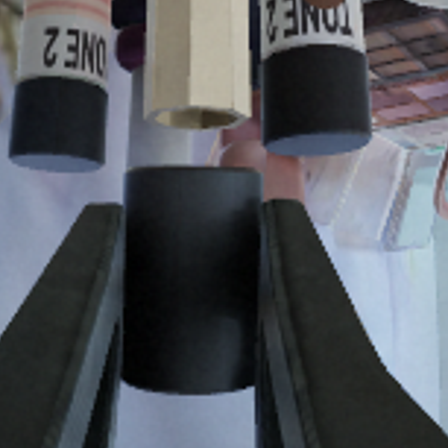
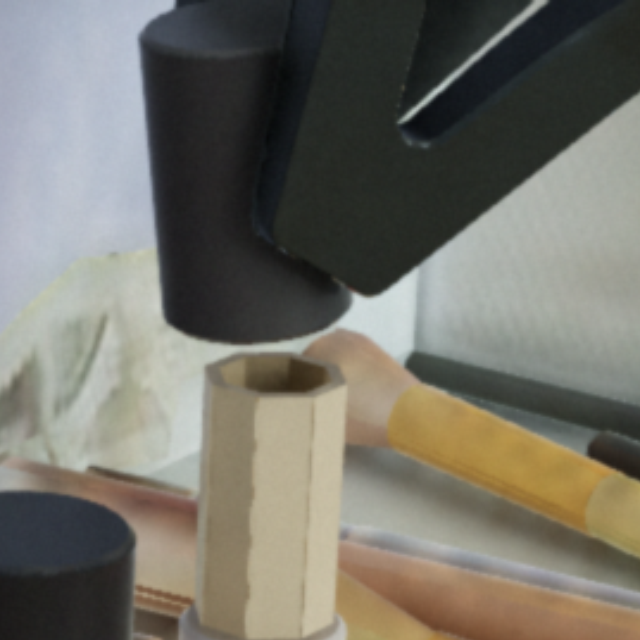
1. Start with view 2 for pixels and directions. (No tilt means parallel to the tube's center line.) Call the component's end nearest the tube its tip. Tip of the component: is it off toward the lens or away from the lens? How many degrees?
Away from the lens, 3.0°
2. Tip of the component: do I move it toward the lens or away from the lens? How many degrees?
Toward the lens, 3.0°
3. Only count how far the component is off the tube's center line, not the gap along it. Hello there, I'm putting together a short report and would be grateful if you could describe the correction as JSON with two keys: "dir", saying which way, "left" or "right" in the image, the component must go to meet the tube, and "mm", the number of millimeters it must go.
{"dir": "right", "mm": 2}
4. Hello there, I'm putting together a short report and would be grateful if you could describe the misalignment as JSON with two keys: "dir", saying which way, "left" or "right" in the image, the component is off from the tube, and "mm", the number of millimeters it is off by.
{"dir": "left", "mm": 2}
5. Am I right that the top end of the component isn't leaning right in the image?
Yes
